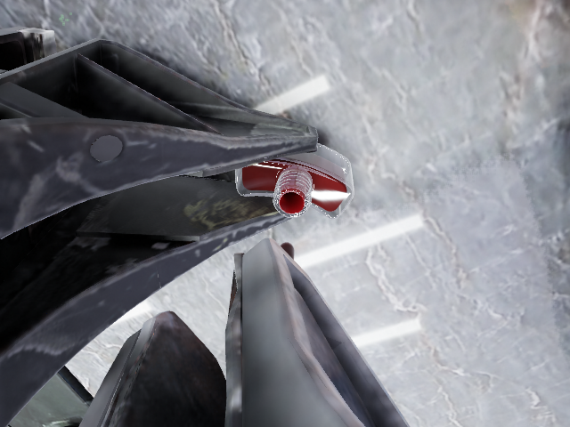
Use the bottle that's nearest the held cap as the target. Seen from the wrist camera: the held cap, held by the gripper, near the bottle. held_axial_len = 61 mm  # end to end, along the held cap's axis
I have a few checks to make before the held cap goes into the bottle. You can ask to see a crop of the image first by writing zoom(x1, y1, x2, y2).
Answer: zoom(240, 160, 370, 290)
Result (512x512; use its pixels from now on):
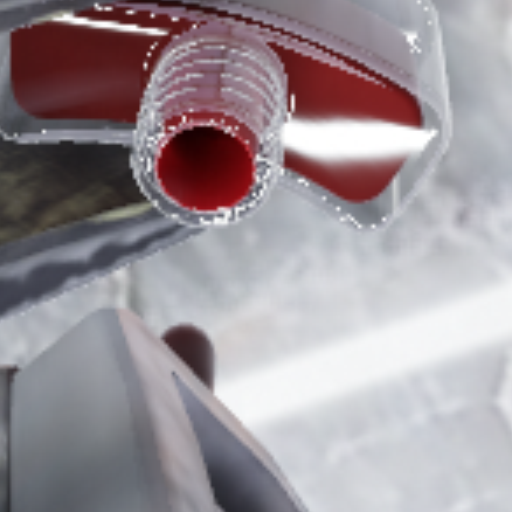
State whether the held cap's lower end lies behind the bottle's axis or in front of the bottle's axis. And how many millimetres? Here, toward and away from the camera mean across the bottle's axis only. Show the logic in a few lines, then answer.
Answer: Leading end at [184, 344], bottle at [205, 169]
Gap along the axis ≈ 28.4 mm
Pushed straight in, it lands at [210, 146]
Its miss has a component of 23.1 px toward the viewer
Scale that way ≈ 11.63 px/mm
Offset = 23.1 / 11.63 = 2.0 mm
Answer: 2.0 mm in front
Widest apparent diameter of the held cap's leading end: 63 px
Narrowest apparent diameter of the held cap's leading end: 53 px
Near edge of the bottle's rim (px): [211, 126]
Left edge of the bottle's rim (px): [158, 163]
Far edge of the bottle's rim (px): [199, 211]
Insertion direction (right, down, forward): [0.07, -0.47, 0.88]
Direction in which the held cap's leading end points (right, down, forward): [-0.02, -0.46, 0.89]
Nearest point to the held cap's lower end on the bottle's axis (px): [178, 370]
